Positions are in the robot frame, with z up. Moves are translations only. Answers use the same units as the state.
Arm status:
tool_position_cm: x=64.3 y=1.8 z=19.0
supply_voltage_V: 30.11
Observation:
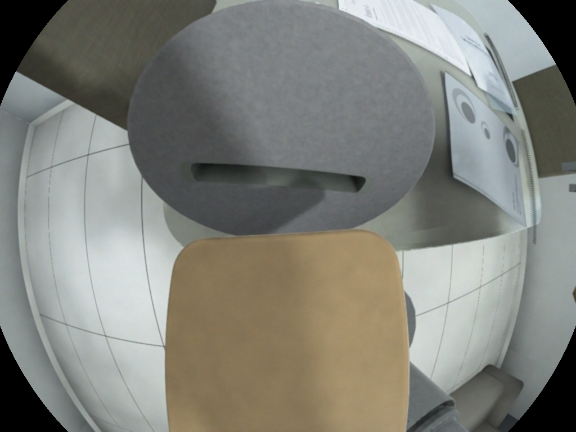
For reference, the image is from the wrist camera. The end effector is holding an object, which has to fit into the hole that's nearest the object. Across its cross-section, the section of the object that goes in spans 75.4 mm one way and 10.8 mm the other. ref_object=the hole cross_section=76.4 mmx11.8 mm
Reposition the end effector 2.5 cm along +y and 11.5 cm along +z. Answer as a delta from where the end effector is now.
x=0.0 y=2.5 z=11.5
